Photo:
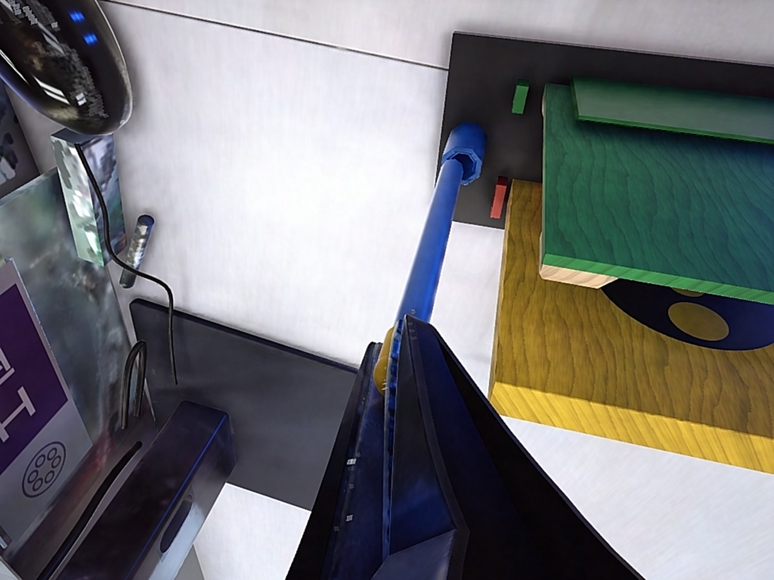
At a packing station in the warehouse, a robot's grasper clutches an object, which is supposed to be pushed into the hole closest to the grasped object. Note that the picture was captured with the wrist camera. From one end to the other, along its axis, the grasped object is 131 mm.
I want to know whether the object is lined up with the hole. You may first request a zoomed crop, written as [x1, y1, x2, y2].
[400, 120, 500, 220]
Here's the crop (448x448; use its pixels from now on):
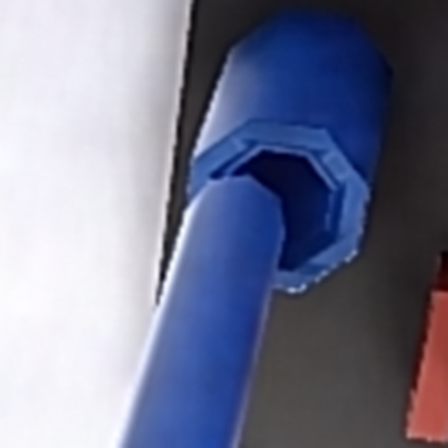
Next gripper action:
Move the object 3 mm to the right and 3 mm away from the viewer. Then guide it straight in.
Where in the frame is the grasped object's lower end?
(239, 208)
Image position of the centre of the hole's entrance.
(274, 207)
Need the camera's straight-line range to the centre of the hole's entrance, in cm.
23.9 cm
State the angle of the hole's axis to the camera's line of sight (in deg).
25
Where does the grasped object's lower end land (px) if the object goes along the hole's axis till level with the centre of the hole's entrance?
(250, 170)
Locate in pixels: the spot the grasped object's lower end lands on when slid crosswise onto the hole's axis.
(264, 246)
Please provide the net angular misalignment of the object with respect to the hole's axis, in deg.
2
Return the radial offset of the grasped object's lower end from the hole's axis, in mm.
5
